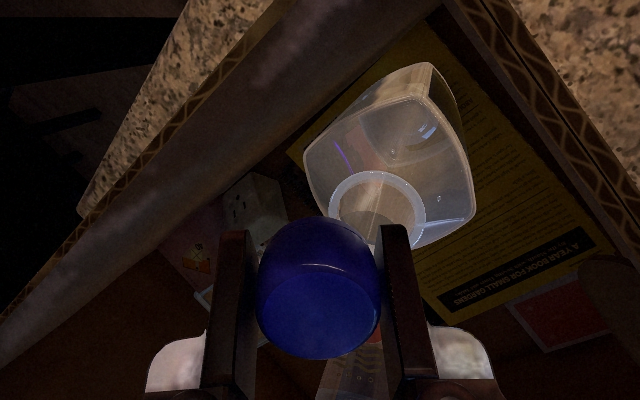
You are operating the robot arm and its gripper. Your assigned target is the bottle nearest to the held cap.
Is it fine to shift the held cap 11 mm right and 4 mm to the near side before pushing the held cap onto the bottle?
No. Swing the held cap's tail end 16 deg left and 6 deg to the far side, pivoting on its leading end. Then make that move, and push it straight on.
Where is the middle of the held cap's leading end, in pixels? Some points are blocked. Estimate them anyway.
[317, 262]
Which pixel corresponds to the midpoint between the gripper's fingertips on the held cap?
[317, 242]
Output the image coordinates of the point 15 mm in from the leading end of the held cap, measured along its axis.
[318, 297]
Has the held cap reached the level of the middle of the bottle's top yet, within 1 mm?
no
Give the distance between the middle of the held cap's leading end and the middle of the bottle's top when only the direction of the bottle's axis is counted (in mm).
12 mm
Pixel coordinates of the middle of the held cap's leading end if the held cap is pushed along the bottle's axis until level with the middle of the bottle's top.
[328, 240]
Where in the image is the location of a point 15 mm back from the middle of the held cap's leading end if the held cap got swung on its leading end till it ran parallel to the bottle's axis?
[300, 296]
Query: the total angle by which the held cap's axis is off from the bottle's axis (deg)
17 deg
